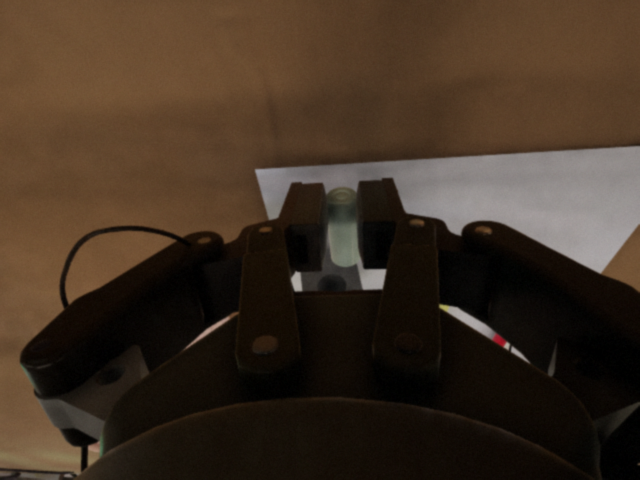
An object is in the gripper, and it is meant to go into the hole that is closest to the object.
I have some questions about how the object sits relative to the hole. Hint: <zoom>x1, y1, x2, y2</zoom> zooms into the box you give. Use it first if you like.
<zoom>280, 150, 430, 300</zoom>
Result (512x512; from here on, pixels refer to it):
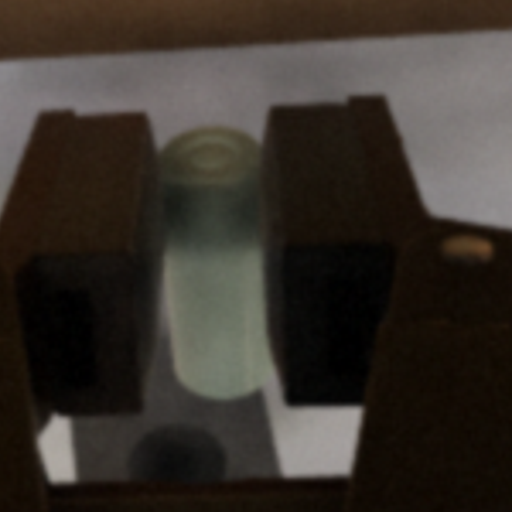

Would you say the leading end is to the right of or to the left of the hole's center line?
Right

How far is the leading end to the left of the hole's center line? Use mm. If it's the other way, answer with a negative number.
-9

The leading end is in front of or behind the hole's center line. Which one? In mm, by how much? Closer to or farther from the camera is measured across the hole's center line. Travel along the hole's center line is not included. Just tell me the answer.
In front, 1 mm

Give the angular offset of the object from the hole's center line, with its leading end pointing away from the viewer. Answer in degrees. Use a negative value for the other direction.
-7

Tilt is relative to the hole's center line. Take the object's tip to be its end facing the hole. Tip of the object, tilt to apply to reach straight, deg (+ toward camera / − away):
-7°
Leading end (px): (224, 364)
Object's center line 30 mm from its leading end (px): (214, 207)
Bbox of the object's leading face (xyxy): [174, 330, 274, 400]
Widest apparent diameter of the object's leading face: 100 px
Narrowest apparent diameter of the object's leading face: 70 px
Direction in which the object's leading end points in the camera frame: [0.09, 0.74, 0.66]
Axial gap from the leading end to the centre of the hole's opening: 26 mm
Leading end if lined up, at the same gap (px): (165, 366)
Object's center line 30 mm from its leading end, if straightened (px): (215, 224)
